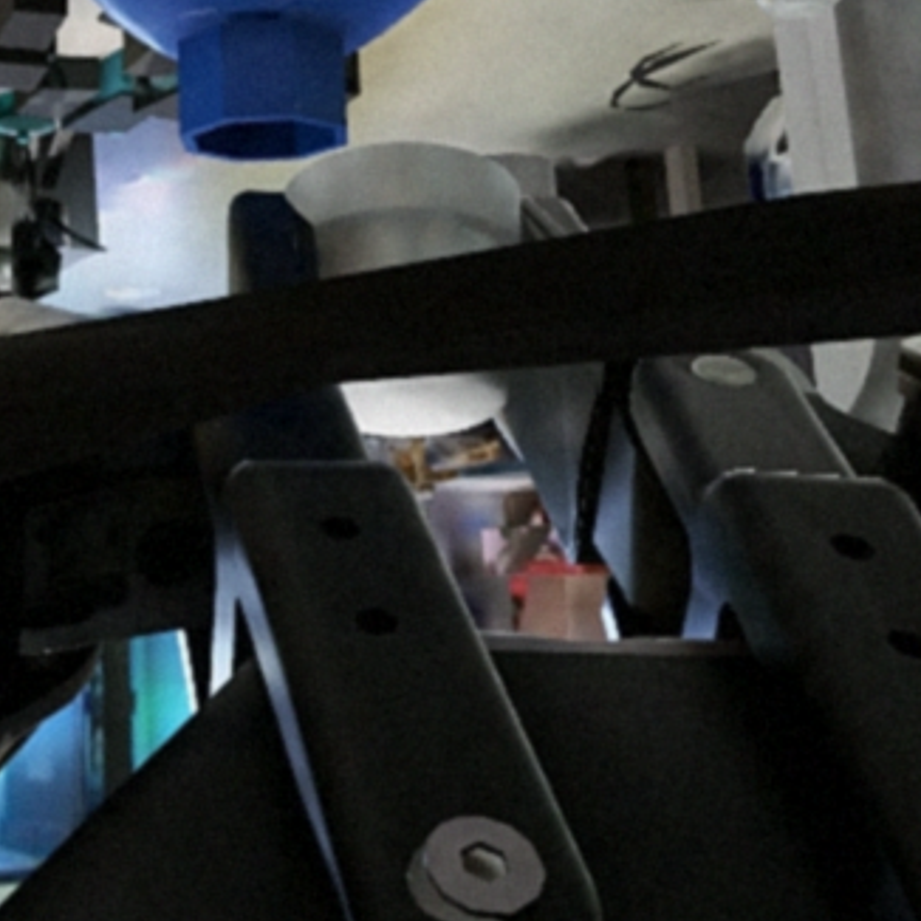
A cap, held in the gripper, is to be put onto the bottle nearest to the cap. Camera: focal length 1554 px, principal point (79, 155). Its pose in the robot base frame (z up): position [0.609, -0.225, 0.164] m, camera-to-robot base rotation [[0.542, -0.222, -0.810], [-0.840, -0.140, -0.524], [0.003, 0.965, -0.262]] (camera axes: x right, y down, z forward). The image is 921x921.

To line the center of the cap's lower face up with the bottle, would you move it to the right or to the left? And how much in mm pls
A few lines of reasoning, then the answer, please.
Leading end at (399, 198), bottle at (264, 140)
Gap along the axis ≈ 8.9 mm
Pushed straight on, it lands at (394, 118)
Its miss has a component of 130.5 px to the right
Scale that way ≈ 9.12 px/mm
Offset = 130.5 / 9.12 = 14.3 mm
Answer: 14.3 mm left

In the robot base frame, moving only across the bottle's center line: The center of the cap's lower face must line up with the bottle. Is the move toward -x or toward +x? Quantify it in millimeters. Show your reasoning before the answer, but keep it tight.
Move to the right ≈ -14.3 mm, along [0.67, -0.74, 0.00]
Move away from the viewer ≈ 6.5 mm, along [-0.74, -0.67, 0.00]
x: -14.3 × 0.67 + 6.5 × -0.74 = -14.4 mm
Answer: 14.4 mm -x

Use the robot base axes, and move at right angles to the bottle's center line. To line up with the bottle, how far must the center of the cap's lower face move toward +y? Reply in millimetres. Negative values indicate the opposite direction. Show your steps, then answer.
Move to the right ≈ -14.3 mm, along [0.67, -0.74, 0.00]
Move away from the viewer ≈ 6.5 mm, along [-0.74, -0.67, 0.00]
y: -14.3 × -0.74 + 6.5 × -0.67 = 6.2 mm
Answer: 6.2

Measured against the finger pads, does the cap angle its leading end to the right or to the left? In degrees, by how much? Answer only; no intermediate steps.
1° right

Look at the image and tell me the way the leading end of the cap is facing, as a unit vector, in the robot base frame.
[-0.19, -0.18, -0.97]

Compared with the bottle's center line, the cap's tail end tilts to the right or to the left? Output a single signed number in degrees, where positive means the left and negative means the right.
0

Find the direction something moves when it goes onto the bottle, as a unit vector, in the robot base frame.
[0.00, 0.00, -1.00]

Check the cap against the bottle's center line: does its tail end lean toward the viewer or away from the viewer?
Toward

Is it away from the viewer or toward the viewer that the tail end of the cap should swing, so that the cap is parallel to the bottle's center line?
Away

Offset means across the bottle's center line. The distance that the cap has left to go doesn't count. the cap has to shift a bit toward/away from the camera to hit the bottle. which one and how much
away, 6.5 mm

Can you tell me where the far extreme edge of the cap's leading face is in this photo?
(397, 251)

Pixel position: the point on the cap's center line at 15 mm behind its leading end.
(407, 327)

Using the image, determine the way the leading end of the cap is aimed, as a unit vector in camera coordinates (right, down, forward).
[0.05, -0.86, 0.50]
